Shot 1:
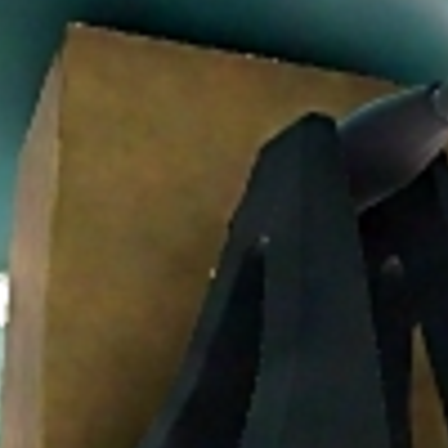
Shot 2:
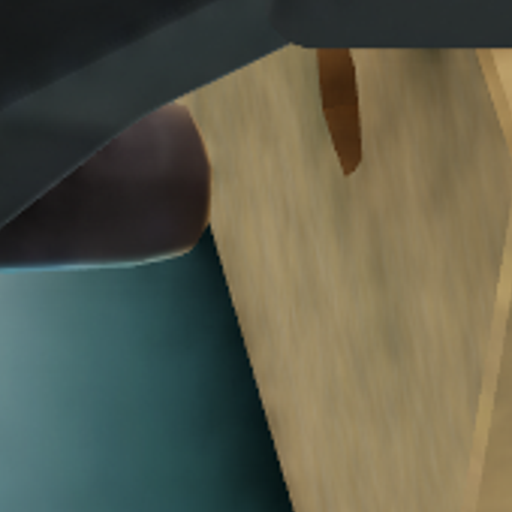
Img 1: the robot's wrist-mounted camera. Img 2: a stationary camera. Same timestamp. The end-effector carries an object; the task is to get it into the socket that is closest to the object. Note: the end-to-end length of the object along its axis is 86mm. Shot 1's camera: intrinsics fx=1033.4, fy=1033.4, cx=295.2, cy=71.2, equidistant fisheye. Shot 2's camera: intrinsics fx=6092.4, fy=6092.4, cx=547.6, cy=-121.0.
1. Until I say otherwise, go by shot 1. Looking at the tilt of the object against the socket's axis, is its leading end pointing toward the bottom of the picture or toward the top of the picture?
up

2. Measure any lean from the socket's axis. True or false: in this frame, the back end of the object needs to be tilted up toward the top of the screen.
True

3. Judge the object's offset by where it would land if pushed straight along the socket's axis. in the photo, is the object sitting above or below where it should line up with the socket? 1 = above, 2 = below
1

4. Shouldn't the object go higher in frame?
No

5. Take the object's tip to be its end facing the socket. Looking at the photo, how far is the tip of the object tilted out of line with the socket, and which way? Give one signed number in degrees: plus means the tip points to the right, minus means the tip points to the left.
-2°

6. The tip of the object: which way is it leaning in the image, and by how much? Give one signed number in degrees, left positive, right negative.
2°
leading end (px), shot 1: (254, 230)
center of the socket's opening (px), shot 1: (240, 287)
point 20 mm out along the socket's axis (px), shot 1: (290, 239)
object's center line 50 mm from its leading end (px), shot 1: (433, 113)
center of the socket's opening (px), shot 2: (338, 88)
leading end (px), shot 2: (199, 180)
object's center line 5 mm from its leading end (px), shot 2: (116, 183)
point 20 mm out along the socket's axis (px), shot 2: (2, 140)
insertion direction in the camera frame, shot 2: [0.96, -0.14, 0.25]
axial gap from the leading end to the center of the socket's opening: 8 mm
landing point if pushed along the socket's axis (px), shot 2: (333, 159)
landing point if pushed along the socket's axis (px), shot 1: (236, 250)

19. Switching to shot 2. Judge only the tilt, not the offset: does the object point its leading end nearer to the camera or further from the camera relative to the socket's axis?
further

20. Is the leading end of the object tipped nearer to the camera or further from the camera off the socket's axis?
further
